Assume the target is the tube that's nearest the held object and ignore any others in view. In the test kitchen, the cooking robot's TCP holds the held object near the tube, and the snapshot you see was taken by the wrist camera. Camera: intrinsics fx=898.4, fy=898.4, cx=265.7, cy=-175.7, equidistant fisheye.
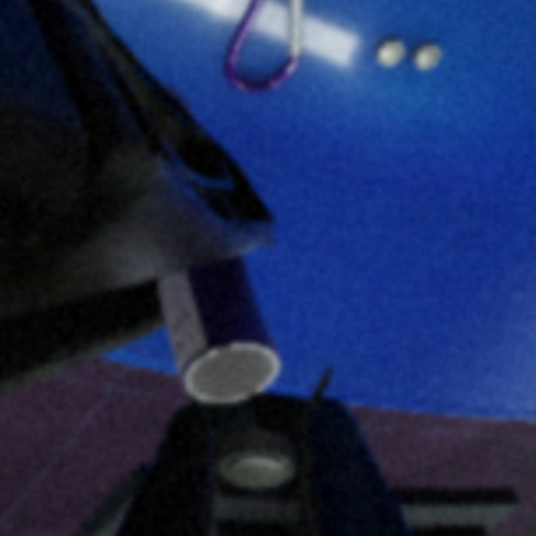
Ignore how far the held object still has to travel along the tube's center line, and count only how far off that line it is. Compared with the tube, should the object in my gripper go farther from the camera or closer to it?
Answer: It should go farther from the camera.

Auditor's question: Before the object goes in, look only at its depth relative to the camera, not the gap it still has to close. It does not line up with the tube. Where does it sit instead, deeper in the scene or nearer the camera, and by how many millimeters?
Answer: Nearer the camera, 1.5 mm

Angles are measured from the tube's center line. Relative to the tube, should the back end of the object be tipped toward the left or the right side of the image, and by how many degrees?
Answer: Toward the right side, 14 degrees

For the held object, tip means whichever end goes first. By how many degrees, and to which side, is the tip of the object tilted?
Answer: 14° to the right
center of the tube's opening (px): (232, 373)
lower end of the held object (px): (257, 449)
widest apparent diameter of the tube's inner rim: 85 px
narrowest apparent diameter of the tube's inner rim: 48 px
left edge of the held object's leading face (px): (219, 452)
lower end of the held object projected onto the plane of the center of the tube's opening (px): (231, 366)
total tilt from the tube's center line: 15°
